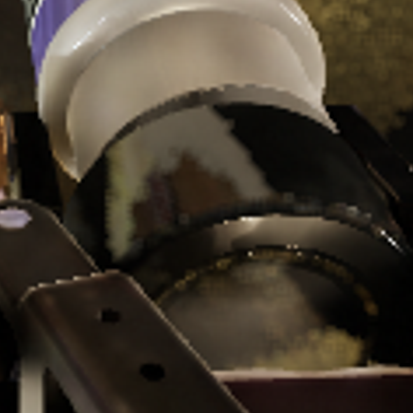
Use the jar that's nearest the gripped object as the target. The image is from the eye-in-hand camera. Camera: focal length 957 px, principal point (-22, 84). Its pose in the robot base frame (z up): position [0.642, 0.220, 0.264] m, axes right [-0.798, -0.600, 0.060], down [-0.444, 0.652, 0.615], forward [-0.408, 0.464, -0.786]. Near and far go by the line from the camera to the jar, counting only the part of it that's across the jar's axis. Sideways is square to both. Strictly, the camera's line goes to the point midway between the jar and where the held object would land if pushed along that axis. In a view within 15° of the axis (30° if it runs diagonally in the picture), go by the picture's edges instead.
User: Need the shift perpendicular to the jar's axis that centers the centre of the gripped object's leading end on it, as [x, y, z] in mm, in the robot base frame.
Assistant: [0.8, -2.6, 0.0]
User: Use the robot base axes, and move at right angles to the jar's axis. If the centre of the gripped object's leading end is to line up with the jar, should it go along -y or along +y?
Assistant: -y
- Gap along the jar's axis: 0.63 cm
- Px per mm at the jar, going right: 6.8
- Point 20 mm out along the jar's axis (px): (250, 291)
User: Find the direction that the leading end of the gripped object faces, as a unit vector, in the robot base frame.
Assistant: [-0.09, 0.06, -0.99]
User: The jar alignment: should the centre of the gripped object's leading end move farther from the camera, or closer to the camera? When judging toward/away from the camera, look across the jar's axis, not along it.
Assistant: Closer
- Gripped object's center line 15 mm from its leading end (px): (240, 304)
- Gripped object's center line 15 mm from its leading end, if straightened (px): (243, 312)
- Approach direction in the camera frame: [-0.06, -0.61, 0.79]
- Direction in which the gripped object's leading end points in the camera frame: [-0.02, -0.53, 0.85]
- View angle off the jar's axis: 47 degrees
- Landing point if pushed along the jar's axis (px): (204, 199)
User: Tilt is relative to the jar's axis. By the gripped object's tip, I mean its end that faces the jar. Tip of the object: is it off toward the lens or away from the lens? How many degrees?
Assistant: Away from the lens, 6°
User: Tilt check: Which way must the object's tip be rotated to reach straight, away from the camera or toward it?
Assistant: The tip must be rotated 6° toward the camera.
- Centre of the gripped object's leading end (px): (214, 229)
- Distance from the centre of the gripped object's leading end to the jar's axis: 0.27 cm
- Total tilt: 6 degrees
